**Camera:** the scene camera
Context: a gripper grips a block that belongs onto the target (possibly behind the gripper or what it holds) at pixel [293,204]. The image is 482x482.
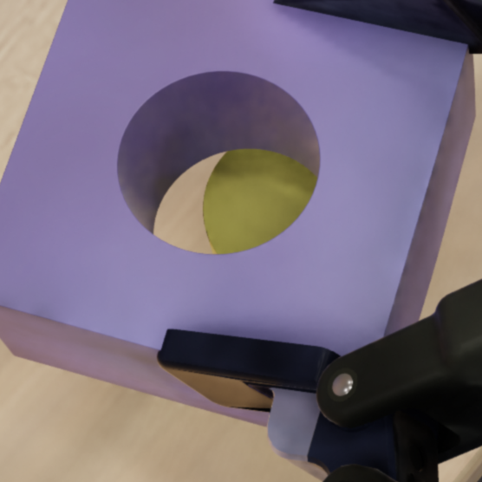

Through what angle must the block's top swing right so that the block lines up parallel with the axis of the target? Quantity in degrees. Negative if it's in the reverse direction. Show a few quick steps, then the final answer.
Lower end at (245, 233)
30 mm back along its center line: (225, 176)
If it were straight, that would be at (239, 181)
The difference has a component of 13.9 px left
At about 5.35 px/mm, that's 13.9 / 5.35 = 2.6 mm
Its top leans asin(2.6 / 30) = 5° that way, so its lower end points right
Answer: 5
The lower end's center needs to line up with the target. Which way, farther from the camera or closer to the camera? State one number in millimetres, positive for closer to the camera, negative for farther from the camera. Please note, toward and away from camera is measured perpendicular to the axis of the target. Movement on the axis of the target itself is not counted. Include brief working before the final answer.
Lower end at (245, 233), target at (293, 204)
Gap along the axis ≈ 16.4 mm
Pushed straight on, it lands at (248, 258)
Its miss has a component of 50.3 px closer to the camera
Scale that way ≈ 4.5 px/mm
Offset = 50.3 / 4.5 = 11.2 mm
Answer: -11.2
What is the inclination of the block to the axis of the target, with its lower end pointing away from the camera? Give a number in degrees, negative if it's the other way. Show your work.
Lower end at (245, 233)
30 mm back along its center line: (225, 176)
If it were straight, that would be at (239, 181)
The difference has a component of 6.2 px farther from the camera
At about 5.01 px/mm, that's 6.2 / 5.01 = 1.2 mm
Its top leans asin(1.2 / 30) = 2° that way, so its lower end points closer to the camera
Answer: -2
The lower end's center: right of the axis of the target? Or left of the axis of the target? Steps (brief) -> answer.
Lower end at (245, 233), target at (293, 204)
Gap along the axis ≈ 16.4 mm
Pushed straight on, it lands at (248, 258)
Its miss has a component of 49.3 px left
Scale that way ≈ 4.76 px/mm
Offset = 49.3 / 4.76 = 10.4 mm
Answer: Left
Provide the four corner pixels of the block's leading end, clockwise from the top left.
(124, 29), (481, 110), (378, 458), (7, 357)
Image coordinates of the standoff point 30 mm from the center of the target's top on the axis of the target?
(291, 153)
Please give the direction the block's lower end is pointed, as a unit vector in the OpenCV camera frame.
[0.14, 0.34, 0.93]
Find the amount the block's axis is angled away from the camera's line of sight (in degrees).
22
